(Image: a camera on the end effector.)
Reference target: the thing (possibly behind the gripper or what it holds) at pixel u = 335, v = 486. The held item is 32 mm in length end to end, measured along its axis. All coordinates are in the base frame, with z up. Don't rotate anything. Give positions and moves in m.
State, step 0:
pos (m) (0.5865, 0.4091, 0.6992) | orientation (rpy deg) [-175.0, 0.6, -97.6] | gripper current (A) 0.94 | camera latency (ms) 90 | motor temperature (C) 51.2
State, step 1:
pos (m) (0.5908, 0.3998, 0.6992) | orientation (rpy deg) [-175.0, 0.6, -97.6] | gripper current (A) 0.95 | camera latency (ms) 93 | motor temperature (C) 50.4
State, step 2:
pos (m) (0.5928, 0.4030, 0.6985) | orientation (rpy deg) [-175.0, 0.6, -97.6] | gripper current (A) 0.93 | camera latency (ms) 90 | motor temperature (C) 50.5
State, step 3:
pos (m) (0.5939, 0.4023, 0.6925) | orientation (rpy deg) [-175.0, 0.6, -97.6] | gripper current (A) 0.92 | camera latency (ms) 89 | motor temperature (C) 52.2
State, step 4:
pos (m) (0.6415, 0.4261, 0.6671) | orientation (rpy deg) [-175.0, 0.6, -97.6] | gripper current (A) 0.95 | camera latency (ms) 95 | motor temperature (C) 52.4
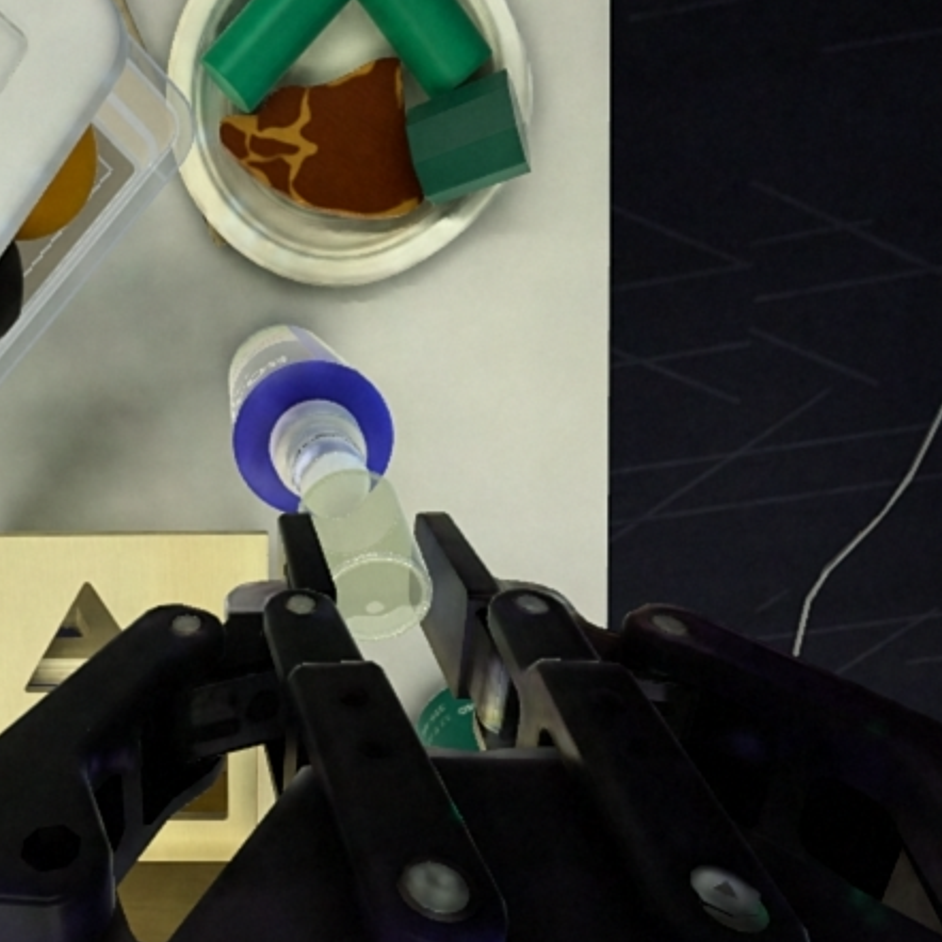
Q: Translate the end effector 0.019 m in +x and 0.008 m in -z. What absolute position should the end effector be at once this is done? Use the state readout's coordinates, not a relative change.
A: (0.6605, 0.4261, 0.6591)
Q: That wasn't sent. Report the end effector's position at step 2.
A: (0.5928, 0.4030, 0.6985)
